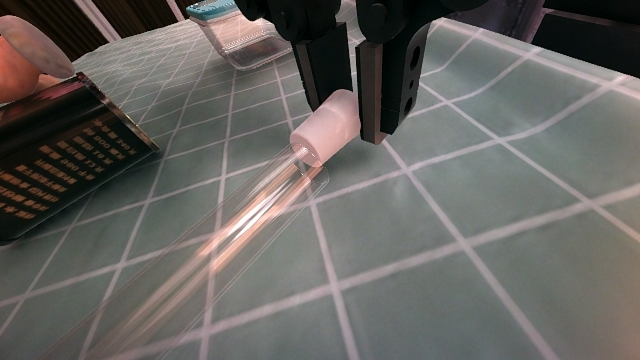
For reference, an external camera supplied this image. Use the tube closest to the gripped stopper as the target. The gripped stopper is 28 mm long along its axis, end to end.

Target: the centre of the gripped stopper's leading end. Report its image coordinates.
(304, 151)
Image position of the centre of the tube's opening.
(308, 164)
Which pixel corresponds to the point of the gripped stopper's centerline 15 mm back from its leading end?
(329, 128)
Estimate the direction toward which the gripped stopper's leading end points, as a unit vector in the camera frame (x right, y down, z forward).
[-0.64, 0.66, -0.40]
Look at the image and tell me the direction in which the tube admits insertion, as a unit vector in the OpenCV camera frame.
[-0.64, 0.66, -0.40]
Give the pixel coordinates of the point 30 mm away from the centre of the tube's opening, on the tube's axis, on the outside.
(355, 119)
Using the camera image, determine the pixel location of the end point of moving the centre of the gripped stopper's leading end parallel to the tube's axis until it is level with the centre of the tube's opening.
(300, 155)
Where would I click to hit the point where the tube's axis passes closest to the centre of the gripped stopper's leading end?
(312, 160)
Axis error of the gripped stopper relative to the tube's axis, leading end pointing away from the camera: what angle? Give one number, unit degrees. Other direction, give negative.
0
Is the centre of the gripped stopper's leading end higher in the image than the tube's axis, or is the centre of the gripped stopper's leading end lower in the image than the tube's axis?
higher
